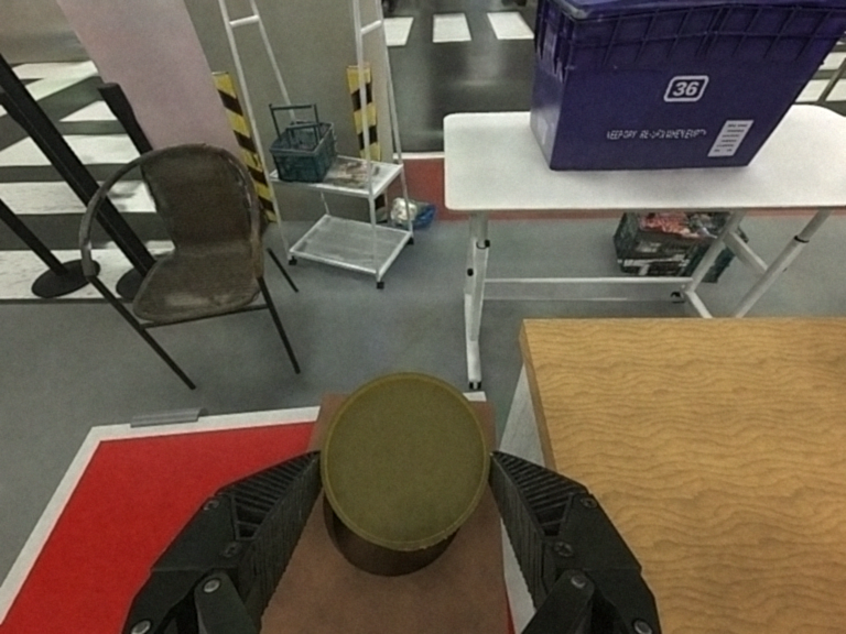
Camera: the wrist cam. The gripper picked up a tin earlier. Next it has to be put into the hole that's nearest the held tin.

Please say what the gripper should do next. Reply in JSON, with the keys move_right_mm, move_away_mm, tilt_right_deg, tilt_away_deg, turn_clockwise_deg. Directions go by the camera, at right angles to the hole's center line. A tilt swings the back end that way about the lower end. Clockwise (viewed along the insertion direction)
{"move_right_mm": -9.7, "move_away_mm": -6.6, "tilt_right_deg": 1, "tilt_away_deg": 10, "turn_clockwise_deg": 0}
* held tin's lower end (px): (408, 468)
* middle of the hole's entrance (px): (394, 490)
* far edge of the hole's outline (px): (382, 426)
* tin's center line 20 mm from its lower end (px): (407, 459)
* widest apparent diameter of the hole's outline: 154 px
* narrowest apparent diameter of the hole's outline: 140 px
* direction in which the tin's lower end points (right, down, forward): [0.00, 0.55, 0.83]
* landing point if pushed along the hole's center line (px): (409, 473)
